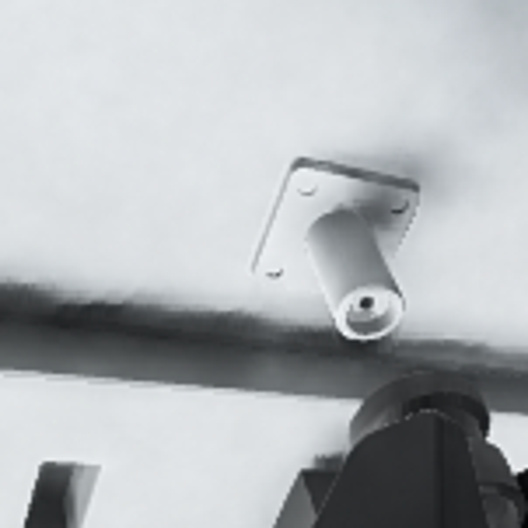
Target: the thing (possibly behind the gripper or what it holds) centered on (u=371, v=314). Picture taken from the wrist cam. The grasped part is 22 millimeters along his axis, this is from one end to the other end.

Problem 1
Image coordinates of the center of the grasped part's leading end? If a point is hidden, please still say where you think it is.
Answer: (415, 419)
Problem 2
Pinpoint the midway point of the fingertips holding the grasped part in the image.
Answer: (451, 457)
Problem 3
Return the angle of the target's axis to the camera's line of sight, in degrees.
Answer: 44
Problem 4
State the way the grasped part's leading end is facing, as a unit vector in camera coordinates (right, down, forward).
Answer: [-0.33, -0.72, 0.61]
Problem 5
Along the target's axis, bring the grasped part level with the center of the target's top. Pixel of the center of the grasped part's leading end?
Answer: (364, 306)
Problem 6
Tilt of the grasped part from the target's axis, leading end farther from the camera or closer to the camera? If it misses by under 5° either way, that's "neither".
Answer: neither
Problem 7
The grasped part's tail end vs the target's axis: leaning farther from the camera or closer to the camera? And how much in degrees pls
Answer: 0°
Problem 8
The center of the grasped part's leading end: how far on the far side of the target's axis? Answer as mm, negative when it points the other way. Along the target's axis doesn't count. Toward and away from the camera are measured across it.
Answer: -1.7
